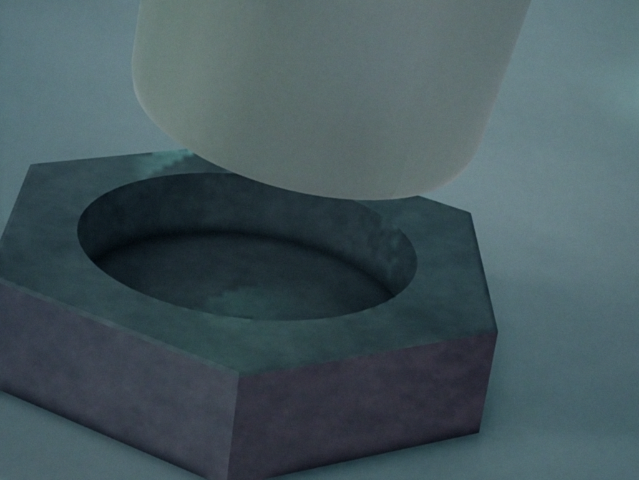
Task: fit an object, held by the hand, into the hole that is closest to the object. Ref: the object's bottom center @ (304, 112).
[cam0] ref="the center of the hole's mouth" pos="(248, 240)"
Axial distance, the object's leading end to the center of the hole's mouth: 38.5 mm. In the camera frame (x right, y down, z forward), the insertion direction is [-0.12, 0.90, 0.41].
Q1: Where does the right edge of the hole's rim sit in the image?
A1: (417, 260)
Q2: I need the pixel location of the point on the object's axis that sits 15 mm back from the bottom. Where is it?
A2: (319, 49)
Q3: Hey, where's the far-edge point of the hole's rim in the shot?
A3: (258, 175)
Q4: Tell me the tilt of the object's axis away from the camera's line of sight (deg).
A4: 64
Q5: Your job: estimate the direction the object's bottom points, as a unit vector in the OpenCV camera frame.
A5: [-0.22, 0.84, 0.50]
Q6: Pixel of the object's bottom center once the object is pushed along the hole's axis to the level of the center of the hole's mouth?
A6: (283, 272)
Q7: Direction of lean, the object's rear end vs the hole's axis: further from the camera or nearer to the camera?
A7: nearer
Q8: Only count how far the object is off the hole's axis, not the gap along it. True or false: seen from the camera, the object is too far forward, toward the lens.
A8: True
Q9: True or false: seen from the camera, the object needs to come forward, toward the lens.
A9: False
